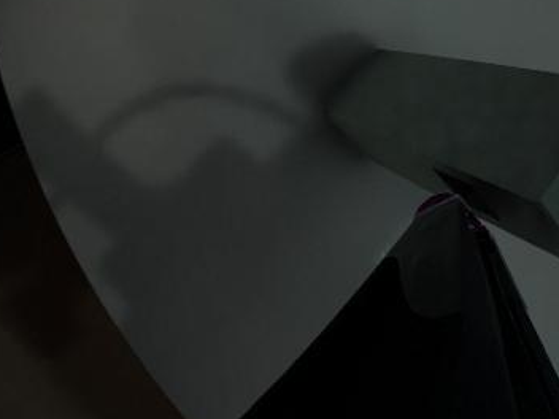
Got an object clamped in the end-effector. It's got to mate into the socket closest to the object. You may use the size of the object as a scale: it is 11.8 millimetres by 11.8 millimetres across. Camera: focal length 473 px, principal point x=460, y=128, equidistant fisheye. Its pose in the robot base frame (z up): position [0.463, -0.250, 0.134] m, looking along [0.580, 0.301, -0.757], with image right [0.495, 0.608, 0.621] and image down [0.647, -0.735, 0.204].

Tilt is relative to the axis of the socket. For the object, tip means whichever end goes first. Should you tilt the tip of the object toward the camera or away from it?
away
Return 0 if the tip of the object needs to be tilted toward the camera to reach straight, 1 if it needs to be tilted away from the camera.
1
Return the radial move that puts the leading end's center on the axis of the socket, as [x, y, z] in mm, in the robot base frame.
[-2.0, 0.0, -2.4]
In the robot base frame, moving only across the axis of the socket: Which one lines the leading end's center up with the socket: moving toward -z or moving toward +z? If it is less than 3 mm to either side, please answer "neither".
neither
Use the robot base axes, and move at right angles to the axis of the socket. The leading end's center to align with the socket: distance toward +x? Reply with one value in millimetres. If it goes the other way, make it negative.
-2
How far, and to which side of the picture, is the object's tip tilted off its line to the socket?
9° to the right
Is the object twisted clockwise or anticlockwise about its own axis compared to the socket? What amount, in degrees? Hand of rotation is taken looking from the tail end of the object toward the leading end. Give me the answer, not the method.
8° clockwise
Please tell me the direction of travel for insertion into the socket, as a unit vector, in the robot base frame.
[0.00, 1.00, 0.00]
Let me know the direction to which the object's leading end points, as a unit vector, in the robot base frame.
[-0.01, 0.97, 0.25]
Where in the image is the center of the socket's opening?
x=466, y=194
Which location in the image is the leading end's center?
x=471, y=211
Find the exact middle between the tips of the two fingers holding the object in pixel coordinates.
x=450, y=230
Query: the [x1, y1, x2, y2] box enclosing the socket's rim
[430, 166, 503, 222]
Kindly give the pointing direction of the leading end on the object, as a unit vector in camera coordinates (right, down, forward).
[0.74, -0.67, 0.10]
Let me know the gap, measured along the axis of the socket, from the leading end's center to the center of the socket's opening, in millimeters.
2
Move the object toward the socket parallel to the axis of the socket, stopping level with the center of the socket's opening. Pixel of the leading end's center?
x=478, y=203
